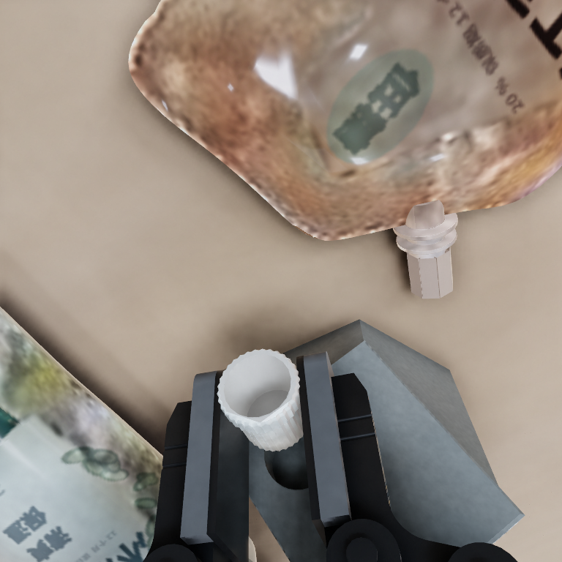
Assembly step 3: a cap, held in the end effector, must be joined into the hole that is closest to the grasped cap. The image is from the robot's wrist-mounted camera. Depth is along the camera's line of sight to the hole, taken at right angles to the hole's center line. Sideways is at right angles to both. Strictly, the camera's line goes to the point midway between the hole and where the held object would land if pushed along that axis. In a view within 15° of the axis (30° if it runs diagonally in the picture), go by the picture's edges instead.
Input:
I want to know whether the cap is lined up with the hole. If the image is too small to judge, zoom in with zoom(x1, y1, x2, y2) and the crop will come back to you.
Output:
zoom(210, 340, 370, 500)
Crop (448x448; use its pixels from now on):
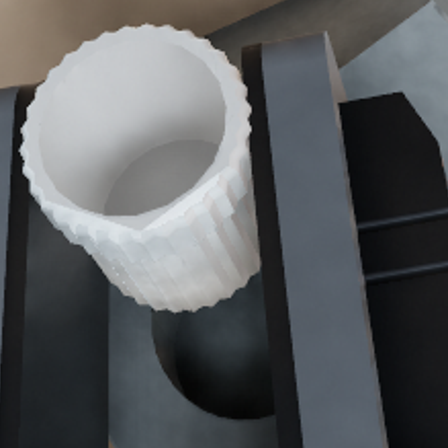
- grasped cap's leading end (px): (187, 223)
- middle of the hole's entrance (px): (244, 319)
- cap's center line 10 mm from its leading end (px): (158, 170)
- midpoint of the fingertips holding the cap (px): (172, 194)
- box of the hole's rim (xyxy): [151, 224, 339, 419]
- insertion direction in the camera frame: [0.18, 0.52, 0.84]
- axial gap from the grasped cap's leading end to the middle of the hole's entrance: 16 mm
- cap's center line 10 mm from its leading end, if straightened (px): (163, 183)
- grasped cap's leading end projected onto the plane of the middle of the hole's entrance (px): (219, 276)

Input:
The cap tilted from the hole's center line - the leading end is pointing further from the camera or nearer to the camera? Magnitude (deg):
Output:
nearer, 6.7 degrees

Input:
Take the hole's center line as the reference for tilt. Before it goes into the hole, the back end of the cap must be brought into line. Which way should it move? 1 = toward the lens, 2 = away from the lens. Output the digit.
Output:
1

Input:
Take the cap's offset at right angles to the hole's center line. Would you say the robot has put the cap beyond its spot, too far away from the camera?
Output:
Yes

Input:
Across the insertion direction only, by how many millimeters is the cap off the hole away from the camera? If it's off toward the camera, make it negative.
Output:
+5 mm
